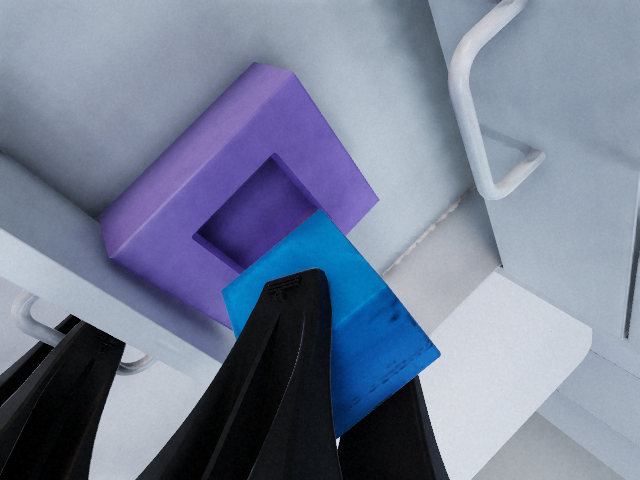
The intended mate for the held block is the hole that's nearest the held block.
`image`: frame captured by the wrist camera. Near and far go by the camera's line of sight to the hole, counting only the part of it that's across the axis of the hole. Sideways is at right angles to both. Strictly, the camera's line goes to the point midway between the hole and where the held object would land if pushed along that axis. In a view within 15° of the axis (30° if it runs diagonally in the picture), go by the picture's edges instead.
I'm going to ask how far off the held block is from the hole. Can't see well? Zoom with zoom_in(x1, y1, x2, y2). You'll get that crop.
zoom_in(40, 70, 420, 450)
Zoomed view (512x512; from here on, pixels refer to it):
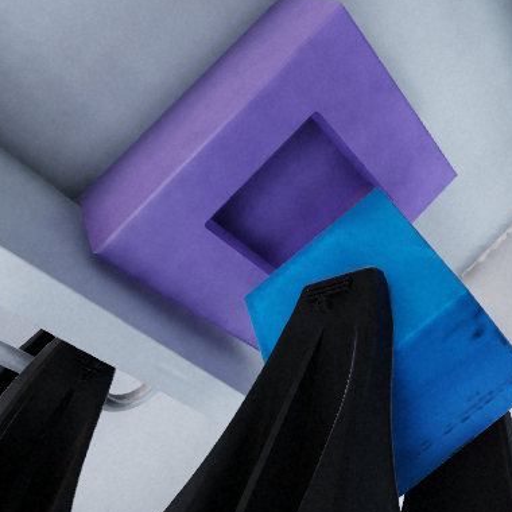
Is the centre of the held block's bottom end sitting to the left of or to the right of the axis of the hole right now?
Left
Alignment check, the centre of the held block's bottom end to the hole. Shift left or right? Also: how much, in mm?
6 mm right
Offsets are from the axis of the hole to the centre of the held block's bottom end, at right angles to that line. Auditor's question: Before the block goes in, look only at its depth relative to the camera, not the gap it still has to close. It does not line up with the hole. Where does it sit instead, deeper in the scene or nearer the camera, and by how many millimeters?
Deeper in the scene, 5 mm
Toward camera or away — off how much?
5 mm away from the camera.
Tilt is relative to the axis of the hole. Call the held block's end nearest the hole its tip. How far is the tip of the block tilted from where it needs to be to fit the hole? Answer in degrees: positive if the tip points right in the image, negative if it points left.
+9°
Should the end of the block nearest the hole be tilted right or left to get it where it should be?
left
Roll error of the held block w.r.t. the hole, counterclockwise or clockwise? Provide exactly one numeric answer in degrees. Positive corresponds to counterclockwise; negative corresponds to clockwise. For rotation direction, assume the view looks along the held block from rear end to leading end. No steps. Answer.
-2
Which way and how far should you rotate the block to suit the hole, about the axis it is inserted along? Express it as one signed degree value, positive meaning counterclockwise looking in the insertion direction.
+2°
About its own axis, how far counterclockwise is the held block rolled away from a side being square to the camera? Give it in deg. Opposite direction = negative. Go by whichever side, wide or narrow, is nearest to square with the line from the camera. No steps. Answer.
11
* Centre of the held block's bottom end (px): (356, 286)
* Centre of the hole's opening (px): (308, 212)
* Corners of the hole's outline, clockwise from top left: (316, 109), (395, 201), (301, 299), (202, 225)
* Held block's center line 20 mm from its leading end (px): (382, 329)
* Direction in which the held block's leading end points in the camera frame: [-0.38, -0.51, 0.77]
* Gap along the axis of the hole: 37 mm
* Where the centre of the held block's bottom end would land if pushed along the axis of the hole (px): (305, 232)
